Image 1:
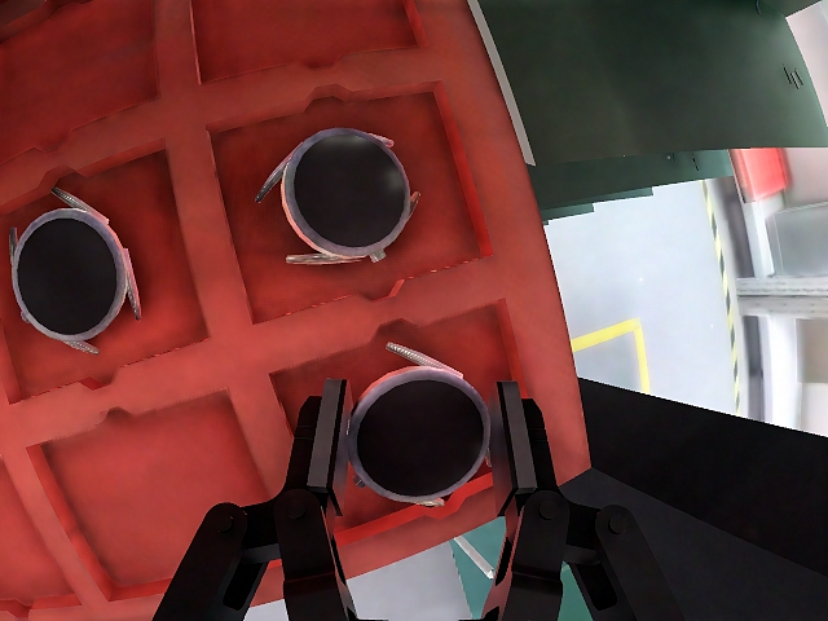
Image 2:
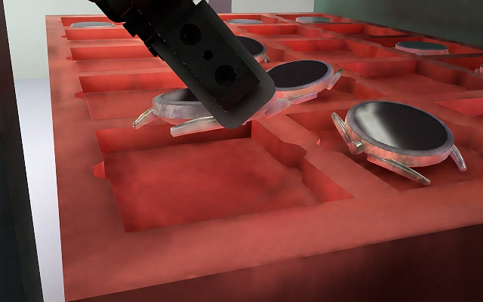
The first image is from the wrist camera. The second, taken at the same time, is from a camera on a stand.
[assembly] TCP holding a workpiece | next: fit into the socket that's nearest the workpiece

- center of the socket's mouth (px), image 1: (421, 427)
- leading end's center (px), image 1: (415, 428)
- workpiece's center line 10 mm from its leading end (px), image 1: (421, 440)
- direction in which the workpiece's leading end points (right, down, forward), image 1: [-0.18, -0.12, 0.98]
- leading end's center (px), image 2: (216, 119)
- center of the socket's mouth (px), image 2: (205, 159)
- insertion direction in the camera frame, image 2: [-0.03, 0.93, 0.36]
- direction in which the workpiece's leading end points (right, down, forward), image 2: [0.07, 0.96, 0.25]
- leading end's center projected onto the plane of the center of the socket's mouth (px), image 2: (216, 152)
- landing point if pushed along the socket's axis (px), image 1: (404, 418)
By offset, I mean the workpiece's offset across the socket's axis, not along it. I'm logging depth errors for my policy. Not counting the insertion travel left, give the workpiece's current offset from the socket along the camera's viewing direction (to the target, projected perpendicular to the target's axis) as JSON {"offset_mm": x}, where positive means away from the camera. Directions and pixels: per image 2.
{"offset_mm": 6.5}
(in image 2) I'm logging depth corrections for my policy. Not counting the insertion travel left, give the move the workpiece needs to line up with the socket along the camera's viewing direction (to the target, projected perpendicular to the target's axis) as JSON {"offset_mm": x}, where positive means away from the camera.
{"offset_mm": -6.5}
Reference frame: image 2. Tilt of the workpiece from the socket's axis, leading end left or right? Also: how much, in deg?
5° right
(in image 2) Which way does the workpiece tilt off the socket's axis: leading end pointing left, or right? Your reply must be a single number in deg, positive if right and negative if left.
+5
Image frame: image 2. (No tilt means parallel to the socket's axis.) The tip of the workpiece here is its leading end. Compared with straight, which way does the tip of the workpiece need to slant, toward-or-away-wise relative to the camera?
Away from the camera
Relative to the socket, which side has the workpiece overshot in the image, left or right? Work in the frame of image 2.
Right
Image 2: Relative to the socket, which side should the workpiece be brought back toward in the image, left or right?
Left
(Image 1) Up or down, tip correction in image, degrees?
Down 5°
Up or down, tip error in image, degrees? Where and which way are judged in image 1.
Up 5°
